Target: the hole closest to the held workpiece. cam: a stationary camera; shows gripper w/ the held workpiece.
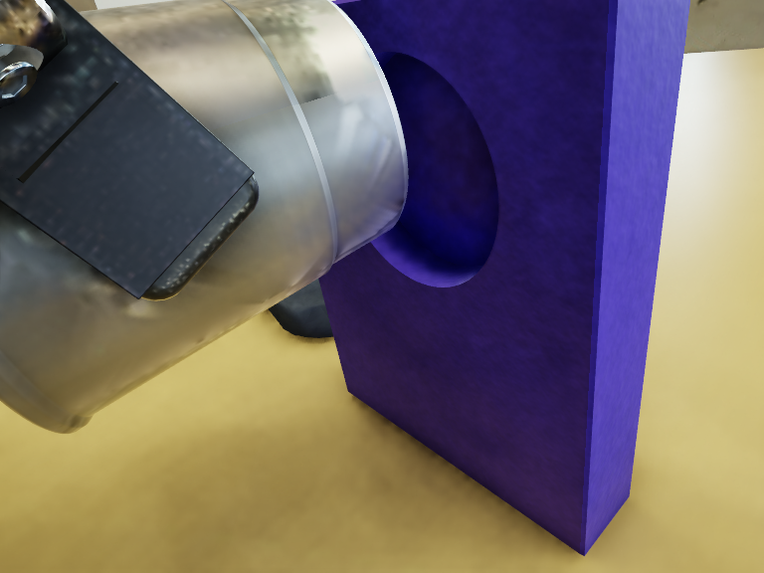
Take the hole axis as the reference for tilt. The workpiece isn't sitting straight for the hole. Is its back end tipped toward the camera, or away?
Away
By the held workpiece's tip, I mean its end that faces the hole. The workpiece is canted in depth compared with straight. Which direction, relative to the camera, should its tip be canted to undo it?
Away from the camera
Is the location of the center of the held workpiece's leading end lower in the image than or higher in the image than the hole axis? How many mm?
higher, 16.4 mm
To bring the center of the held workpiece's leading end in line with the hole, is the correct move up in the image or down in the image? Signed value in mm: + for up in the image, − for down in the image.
-16.4
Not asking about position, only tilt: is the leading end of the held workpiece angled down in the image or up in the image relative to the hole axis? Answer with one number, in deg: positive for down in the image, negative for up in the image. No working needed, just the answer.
-1
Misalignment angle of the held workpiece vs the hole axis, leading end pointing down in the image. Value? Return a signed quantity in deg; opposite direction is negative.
-1
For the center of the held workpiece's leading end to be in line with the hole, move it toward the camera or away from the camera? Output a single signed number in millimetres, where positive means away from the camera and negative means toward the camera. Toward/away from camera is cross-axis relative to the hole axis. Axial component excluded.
-2.7
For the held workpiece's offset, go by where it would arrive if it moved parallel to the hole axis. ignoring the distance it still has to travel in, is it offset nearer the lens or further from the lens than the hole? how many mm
further from the lens, 2.7 mm
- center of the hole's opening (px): (405, 180)
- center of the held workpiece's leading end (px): (345, 121)
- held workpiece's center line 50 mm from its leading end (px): (107, 214)
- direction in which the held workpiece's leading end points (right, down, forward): [0.83, -0.45, 0.34]
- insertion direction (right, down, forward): [0.74, -0.44, 0.51]
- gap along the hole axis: 7.1 mm
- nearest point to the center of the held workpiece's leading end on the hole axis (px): (381, 191)
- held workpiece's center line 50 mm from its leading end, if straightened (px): (107, 206)
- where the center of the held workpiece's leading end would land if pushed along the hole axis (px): (370, 112)
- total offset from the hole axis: 16.6 mm
